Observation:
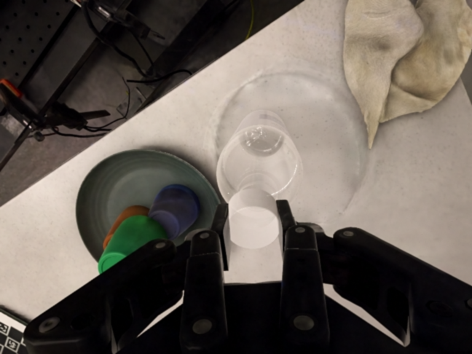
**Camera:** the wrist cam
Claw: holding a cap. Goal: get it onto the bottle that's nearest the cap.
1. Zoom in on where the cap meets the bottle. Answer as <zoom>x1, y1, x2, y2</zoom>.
<zoom>190, 150, 300, 260</zoom>
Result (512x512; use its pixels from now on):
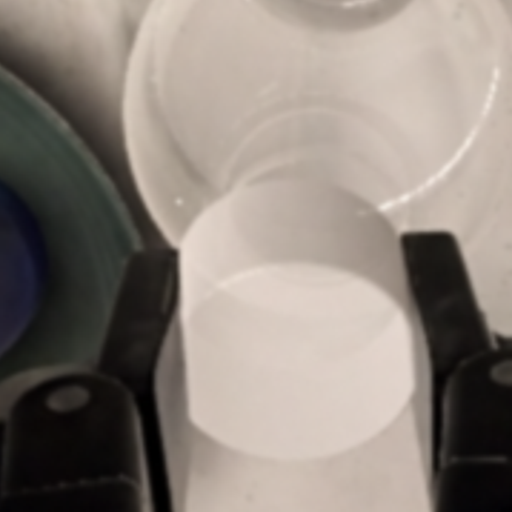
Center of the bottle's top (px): [316, 206]
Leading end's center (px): [290, 278]
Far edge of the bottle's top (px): [306, 310]
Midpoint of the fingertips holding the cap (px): [293, 310]
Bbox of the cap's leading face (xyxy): [174, 179, 407, 369]
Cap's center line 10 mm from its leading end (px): [292, 327]
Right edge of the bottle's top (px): [431, 217]
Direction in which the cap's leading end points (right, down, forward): [0.02, -0.49, 0.87]
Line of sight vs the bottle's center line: 20°
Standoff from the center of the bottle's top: 27 mm
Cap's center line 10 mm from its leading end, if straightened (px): [287, 311]
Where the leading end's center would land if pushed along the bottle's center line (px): [298, 205]
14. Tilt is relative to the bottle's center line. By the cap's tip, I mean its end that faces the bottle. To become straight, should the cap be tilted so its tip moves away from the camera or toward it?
It should be tilted so its tip moves away from the camera.
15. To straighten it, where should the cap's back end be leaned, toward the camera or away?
It should be leaned toward the camera.
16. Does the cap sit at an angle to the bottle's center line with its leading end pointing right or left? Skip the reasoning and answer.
Left
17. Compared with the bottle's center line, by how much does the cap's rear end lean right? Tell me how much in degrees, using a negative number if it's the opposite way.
5
